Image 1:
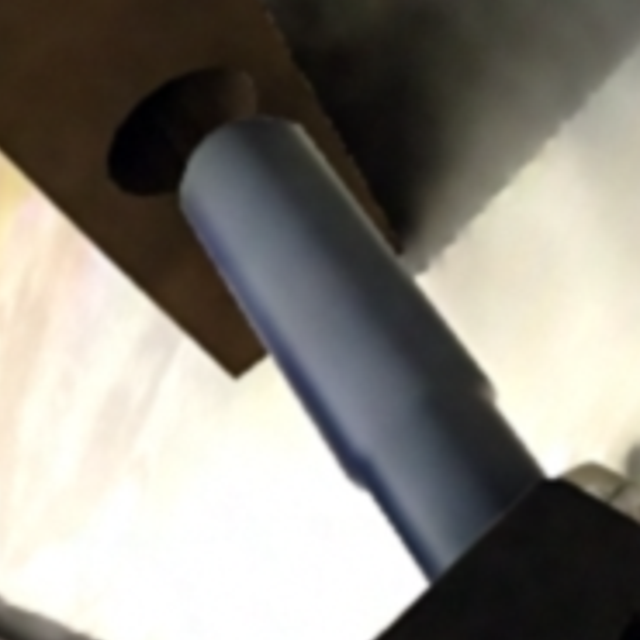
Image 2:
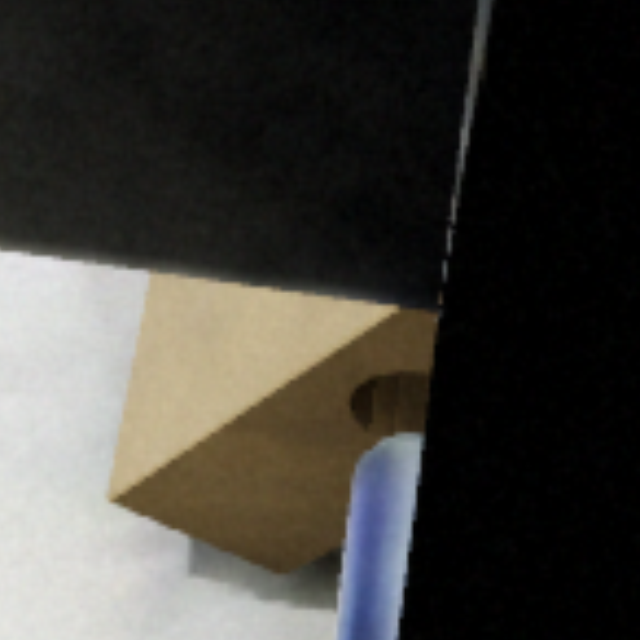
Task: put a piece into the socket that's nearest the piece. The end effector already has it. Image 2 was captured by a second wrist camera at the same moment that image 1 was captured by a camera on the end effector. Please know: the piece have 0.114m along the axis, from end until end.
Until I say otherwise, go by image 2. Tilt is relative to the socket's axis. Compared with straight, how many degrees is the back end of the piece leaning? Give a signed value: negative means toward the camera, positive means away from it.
-7°
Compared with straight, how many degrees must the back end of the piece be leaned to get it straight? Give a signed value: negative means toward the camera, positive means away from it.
+7°
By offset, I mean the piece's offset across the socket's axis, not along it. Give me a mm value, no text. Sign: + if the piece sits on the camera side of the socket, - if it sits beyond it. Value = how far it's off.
-4.2
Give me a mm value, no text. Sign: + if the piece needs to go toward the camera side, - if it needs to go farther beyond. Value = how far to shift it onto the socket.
4.2
